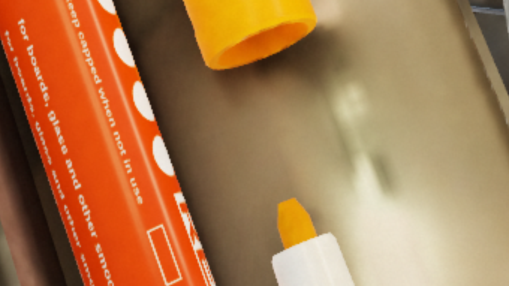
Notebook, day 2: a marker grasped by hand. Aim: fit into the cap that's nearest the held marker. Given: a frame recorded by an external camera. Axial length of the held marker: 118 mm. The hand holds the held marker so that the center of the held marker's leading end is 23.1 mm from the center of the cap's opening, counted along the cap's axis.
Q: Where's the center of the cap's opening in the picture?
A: (263, 44)
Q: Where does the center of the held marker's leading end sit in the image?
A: (286, 201)
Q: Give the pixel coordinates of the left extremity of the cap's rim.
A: (219, 62)
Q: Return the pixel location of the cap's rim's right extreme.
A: (306, 26)
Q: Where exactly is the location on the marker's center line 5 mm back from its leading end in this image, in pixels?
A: (299, 235)
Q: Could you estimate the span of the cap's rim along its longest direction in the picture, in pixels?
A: 93 px
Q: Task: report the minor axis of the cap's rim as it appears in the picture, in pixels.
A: 22 px
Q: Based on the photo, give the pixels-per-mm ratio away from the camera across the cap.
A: 1.6
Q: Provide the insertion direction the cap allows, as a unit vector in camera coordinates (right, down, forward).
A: [-0.39, -0.88, 0.27]
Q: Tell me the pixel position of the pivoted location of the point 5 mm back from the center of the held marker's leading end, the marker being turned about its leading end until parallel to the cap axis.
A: (299, 234)
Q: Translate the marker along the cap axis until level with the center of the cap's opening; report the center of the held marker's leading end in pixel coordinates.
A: (226, 52)
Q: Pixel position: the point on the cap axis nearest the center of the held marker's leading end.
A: (322, 188)
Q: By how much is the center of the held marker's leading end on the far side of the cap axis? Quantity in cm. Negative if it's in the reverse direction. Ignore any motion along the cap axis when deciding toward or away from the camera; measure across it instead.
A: -0.36
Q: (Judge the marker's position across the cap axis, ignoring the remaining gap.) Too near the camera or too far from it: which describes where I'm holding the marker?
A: Too near the camera.
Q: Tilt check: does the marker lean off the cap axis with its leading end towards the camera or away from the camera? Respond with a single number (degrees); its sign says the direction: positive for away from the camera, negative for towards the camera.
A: 0
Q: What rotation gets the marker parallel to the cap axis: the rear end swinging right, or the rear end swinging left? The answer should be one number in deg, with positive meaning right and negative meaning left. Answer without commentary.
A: 1
